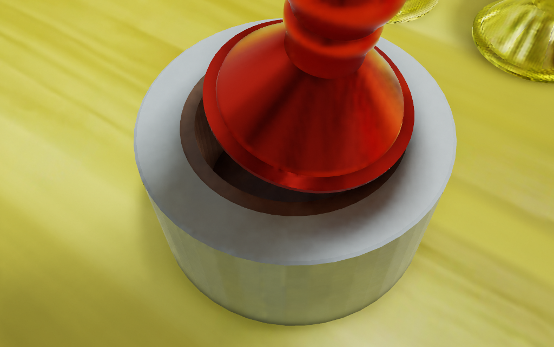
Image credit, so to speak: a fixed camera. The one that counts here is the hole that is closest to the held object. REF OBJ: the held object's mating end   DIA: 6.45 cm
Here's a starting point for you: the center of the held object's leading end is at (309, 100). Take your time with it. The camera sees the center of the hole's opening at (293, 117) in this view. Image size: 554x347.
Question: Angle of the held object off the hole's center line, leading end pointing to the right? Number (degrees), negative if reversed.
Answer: -8
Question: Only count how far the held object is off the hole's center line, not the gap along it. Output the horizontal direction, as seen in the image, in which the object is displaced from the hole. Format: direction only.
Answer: right
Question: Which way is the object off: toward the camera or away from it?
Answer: Toward the camera, 3.6 mm.
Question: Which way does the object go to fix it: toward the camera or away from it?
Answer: Away from the camera, 3.6 mm.
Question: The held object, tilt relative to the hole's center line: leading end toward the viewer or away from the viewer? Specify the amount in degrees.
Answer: Away, 5°
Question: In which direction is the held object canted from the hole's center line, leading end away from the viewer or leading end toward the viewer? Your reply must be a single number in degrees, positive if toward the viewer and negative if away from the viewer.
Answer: -5
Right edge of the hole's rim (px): (393, 120)
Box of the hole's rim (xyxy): [194, 51, 394, 201]
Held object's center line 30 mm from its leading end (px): (330, 27)
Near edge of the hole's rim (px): (290, 202)
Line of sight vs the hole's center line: 42°
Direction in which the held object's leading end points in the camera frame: [-0.12, 0.49, 0.86]
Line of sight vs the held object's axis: 39°
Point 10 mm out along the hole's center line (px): (293, 96)
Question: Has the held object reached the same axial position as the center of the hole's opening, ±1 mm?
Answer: No
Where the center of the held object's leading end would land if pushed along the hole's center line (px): (308, 126)
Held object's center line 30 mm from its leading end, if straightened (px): (313, 18)
